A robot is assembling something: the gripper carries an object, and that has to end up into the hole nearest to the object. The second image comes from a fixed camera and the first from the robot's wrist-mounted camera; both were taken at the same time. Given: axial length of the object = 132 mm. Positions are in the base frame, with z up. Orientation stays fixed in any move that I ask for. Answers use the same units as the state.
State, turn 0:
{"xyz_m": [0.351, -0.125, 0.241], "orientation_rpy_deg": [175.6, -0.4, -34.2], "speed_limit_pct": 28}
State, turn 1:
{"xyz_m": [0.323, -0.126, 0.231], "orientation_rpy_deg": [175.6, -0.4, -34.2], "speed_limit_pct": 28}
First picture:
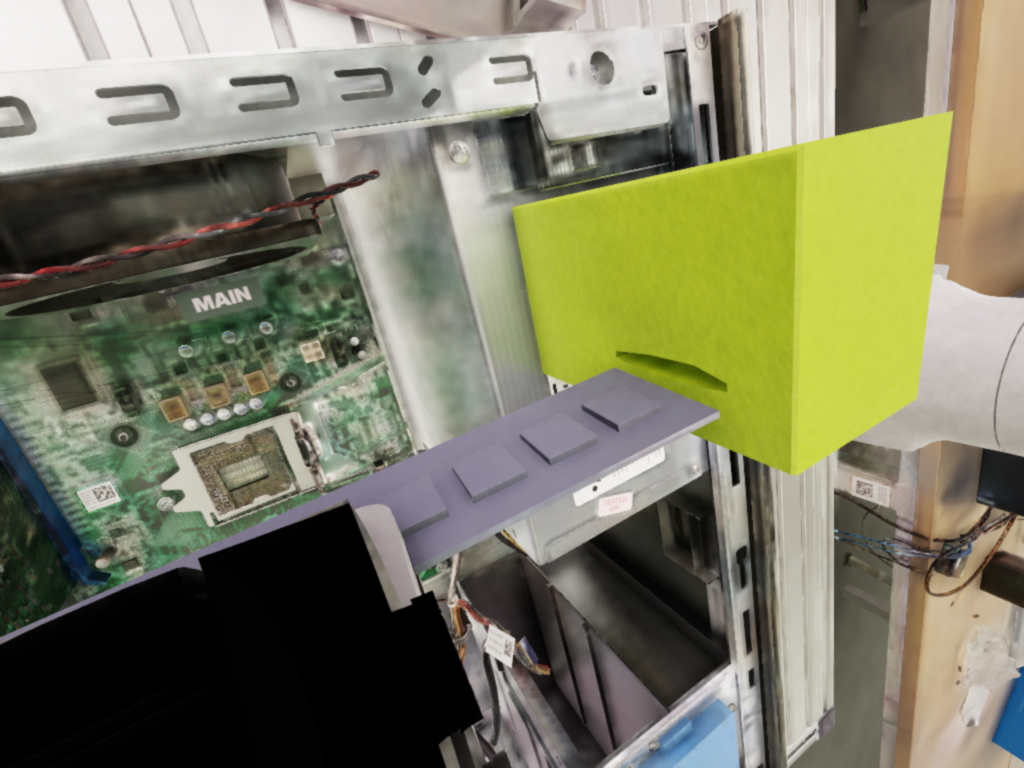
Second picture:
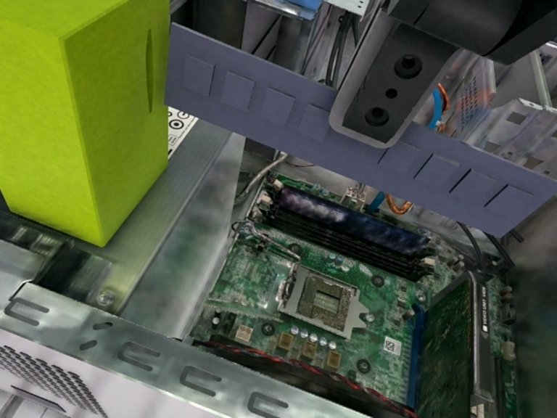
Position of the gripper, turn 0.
[0.351, -0.125, 0.241]
